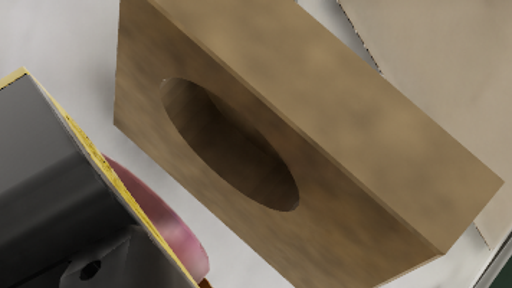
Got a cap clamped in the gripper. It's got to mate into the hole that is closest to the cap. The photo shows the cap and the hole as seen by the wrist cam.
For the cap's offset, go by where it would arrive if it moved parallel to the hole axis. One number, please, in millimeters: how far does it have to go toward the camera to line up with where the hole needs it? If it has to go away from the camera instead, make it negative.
-5.2 mm
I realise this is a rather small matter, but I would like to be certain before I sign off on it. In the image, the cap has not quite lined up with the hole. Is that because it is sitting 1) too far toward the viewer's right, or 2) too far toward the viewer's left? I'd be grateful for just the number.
2
